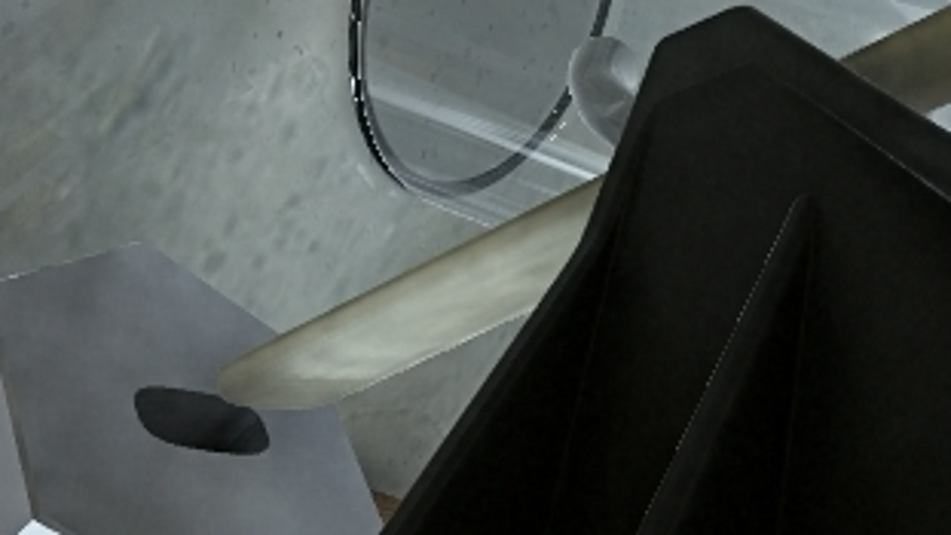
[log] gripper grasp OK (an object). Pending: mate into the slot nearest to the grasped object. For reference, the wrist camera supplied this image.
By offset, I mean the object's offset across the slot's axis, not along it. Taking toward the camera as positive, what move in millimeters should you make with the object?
2.3 mm
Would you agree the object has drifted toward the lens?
No
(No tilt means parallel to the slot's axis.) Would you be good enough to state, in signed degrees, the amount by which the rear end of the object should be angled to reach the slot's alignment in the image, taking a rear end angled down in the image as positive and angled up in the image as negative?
-11°
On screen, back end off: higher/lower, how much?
Lower, 11°
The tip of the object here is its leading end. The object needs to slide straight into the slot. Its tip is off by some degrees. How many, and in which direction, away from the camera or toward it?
21 degrees, away from the camera.
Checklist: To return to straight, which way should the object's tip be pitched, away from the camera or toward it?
The tip should be pitched 21° toward the camera.
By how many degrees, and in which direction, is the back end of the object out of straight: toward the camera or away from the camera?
21°, toward the camera
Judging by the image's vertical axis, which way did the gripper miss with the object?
Down
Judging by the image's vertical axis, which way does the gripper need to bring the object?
Up
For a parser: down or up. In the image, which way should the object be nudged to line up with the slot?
up
